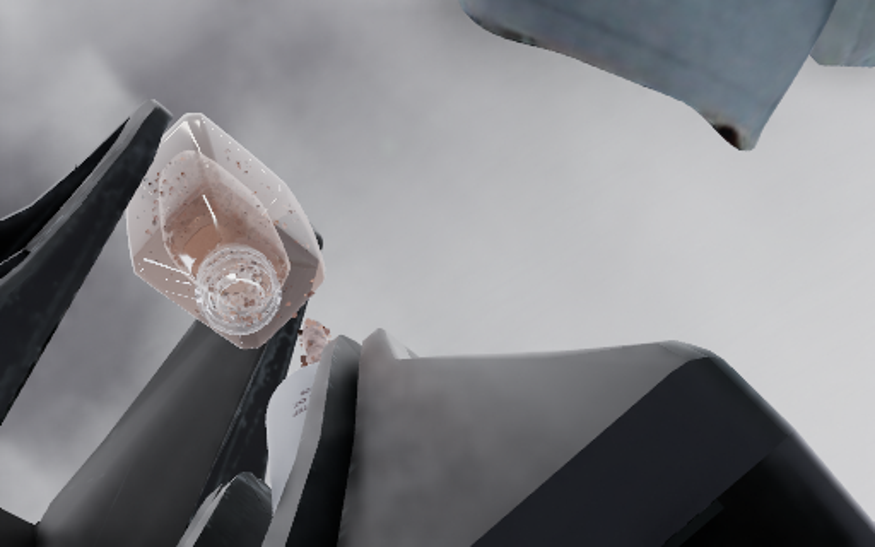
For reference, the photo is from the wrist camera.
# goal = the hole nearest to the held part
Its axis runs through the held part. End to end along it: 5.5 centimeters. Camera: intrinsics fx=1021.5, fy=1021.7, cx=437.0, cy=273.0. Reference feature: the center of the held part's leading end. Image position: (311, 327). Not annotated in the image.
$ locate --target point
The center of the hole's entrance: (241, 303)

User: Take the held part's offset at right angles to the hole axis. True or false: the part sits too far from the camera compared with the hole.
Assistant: True
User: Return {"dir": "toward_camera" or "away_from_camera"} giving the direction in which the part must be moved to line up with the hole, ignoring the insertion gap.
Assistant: {"dir": "toward_camera"}
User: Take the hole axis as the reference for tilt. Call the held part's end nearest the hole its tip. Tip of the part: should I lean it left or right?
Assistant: Left.
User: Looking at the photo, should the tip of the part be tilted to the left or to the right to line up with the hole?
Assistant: To the left.
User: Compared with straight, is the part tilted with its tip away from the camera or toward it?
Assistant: It's tilted with its tip away from the camera.
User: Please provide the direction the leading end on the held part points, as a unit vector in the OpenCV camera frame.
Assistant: [-0.19, -0.36, 0.92]
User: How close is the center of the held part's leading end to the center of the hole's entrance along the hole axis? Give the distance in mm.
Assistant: 7 mm
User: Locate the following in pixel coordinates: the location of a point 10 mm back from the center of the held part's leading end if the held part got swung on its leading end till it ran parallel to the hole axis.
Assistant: (326, 362)
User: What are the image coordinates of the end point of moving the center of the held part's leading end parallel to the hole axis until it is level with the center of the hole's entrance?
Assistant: (301, 304)
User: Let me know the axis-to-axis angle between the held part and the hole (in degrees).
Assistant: 8.1
